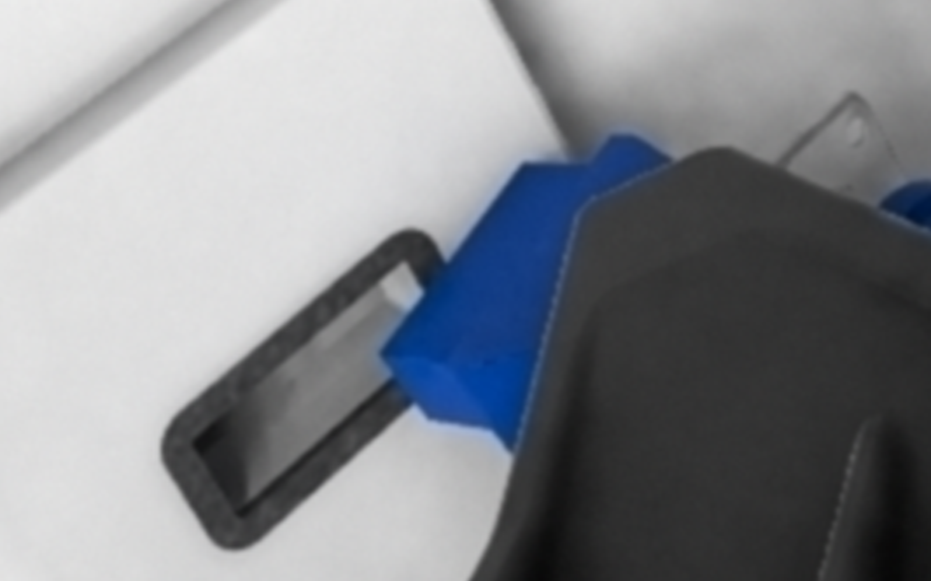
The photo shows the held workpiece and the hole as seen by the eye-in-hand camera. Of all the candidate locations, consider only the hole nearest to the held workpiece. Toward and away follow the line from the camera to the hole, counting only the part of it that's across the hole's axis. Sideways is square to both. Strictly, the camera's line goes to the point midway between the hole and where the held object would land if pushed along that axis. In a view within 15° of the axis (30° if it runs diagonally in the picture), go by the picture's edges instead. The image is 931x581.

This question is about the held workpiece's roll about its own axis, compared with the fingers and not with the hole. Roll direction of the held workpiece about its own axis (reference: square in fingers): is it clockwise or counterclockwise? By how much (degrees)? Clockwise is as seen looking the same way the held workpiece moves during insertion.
Clockwise, 9°

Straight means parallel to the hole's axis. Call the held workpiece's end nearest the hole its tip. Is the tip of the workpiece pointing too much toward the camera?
Yes

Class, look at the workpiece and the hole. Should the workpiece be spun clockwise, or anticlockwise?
clockwise

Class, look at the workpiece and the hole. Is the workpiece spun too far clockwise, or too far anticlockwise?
anticlockwise

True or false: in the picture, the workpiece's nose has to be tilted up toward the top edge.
True

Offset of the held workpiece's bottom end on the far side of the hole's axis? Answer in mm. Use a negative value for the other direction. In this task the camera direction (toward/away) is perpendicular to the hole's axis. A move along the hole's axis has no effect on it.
5.0

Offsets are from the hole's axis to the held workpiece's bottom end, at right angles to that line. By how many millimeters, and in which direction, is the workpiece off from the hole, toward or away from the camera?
5.0 mm away from the camera

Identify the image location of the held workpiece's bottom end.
(477,287)

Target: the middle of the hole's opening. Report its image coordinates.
(325,386)

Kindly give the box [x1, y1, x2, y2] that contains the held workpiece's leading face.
[377, 161, 569, 421]

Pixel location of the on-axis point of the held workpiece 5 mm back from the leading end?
(523,291)

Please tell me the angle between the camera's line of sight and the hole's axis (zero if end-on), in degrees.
33°

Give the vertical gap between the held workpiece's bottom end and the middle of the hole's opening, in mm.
2.9 mm

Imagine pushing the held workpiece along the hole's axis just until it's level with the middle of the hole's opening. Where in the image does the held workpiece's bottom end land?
(457,276)
